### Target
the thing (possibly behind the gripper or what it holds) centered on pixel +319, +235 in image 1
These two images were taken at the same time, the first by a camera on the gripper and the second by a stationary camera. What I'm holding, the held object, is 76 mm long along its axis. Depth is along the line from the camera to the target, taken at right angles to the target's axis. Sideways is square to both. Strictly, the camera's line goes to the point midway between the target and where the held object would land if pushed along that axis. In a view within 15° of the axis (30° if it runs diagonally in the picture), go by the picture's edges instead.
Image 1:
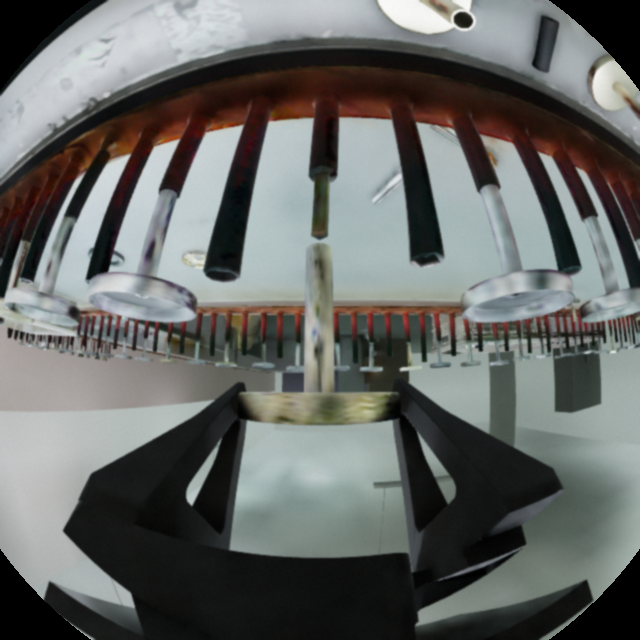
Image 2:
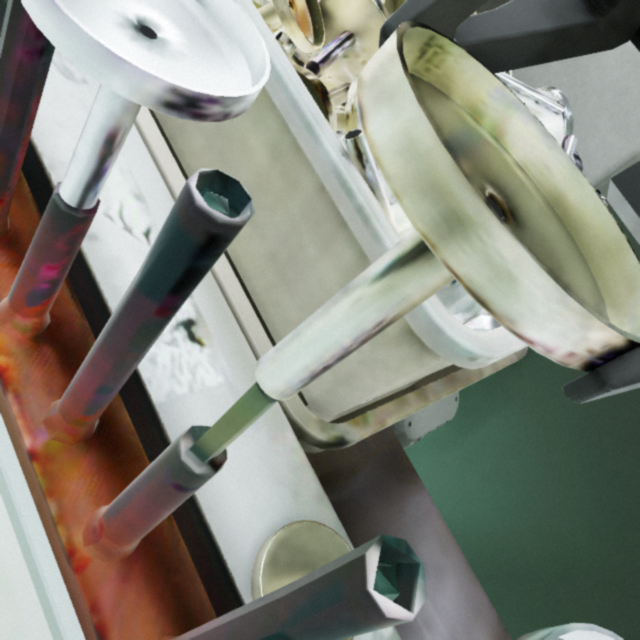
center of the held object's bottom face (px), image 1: (319, 250)
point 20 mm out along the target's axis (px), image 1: (319, 274)
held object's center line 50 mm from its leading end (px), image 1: (319, 354)
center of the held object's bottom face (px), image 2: (275, 377)
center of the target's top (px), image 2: (271, 386)
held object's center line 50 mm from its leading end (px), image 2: (423, 262)
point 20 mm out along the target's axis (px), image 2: (315, 350)
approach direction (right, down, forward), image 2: [-0.56, 0.51, 0.65]
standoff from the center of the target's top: 6.2 mm
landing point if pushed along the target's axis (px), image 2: (263, 388)
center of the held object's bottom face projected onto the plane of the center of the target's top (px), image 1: (319, 238)
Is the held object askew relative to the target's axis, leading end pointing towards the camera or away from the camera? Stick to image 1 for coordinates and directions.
away
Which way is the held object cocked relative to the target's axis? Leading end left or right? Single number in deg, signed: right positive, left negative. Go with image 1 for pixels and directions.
-1
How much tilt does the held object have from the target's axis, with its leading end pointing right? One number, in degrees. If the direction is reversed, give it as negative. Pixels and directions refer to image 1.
-1
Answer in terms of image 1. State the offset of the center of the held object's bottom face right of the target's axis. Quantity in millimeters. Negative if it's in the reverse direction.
-0.2
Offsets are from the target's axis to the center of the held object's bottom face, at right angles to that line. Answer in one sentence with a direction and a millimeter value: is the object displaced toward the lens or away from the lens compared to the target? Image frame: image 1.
It is displaced 2.7 mm away from the lens.
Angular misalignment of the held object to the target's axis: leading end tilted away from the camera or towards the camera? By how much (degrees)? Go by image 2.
towards, 4°
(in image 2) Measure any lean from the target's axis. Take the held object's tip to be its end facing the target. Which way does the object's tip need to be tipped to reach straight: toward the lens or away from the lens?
Away from the lens, by 4°.
